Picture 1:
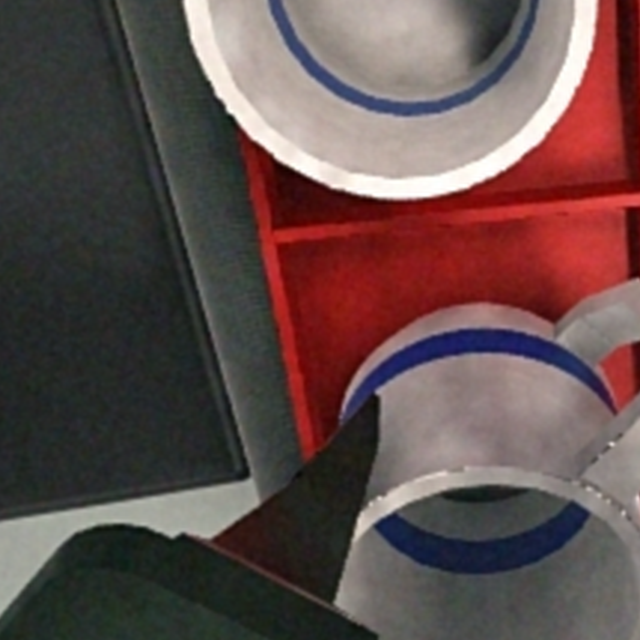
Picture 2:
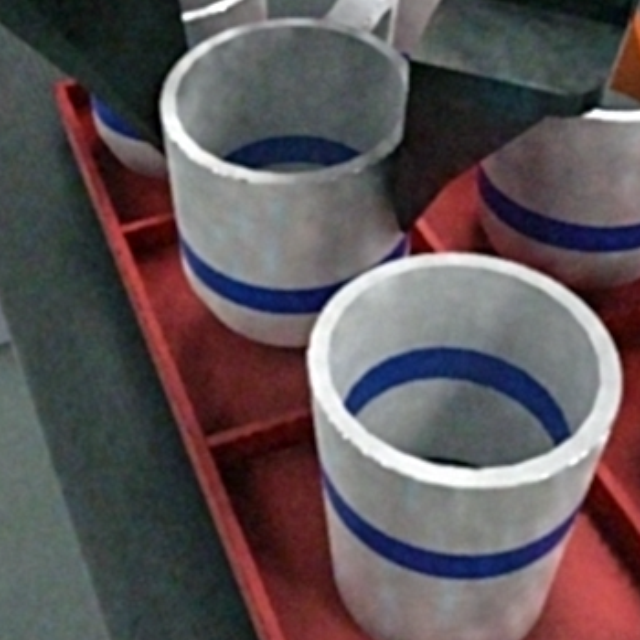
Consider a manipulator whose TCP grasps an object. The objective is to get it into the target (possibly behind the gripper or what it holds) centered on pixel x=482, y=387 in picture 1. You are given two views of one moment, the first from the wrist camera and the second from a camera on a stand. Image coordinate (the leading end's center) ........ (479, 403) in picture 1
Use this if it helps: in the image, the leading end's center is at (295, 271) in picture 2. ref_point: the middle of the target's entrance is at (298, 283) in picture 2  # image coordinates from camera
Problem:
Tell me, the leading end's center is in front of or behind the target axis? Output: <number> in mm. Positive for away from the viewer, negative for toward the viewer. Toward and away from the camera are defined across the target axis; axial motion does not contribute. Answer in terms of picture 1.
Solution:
0.8
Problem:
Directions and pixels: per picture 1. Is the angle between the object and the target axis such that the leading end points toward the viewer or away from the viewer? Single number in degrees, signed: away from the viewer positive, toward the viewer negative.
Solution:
-4
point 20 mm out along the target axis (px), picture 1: (485, 436)
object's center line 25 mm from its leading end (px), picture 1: (482, 478)
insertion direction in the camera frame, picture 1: [-0.11, -0.36, 0.92]
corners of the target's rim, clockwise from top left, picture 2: (121, 232), (371, 163), (502, 342), (203, 438)
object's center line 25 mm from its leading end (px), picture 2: (293, 202)
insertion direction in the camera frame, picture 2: [0.07, 0.74, 0.67]
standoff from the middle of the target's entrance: 5.4 mm
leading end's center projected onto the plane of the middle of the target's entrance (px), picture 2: (296, 286)
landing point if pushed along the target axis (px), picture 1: (479, 390)
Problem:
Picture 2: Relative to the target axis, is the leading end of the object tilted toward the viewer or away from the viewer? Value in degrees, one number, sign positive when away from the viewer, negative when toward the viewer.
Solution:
4
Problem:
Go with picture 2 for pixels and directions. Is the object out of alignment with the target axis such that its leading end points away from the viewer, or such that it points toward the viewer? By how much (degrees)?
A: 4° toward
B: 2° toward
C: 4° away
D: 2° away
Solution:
C
